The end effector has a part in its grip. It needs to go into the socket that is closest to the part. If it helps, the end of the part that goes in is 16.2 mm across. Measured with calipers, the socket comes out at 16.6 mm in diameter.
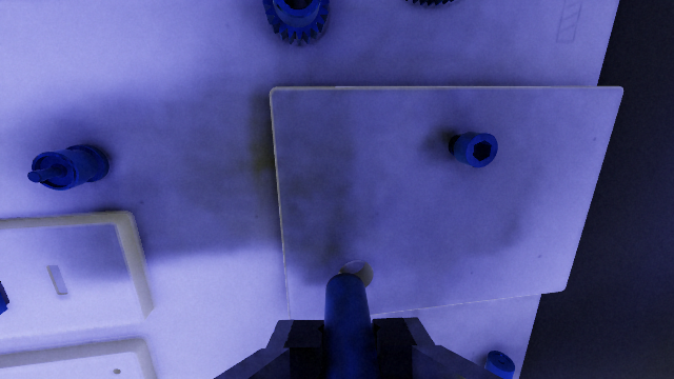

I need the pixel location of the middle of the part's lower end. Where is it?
(345, 289)
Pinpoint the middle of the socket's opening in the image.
(355, 276)
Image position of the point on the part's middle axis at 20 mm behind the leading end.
(347, 328)
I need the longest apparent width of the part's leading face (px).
39
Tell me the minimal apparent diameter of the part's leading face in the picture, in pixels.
33
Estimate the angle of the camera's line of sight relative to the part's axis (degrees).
38
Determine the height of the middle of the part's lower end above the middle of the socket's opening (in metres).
0.0122
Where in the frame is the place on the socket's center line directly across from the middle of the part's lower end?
(362, 294)
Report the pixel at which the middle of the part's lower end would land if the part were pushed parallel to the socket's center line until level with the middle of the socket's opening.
(340, 271)
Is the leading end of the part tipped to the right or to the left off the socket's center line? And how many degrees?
8 degrees right
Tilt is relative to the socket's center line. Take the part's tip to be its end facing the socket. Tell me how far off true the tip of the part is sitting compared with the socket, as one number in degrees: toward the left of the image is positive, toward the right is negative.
-8°
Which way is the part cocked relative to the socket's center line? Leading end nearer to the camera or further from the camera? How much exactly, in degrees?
3 degrees further
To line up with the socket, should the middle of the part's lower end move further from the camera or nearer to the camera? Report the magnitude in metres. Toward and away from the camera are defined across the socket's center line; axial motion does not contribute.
0.0051 m further
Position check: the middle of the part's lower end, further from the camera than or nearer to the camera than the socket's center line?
Nearer
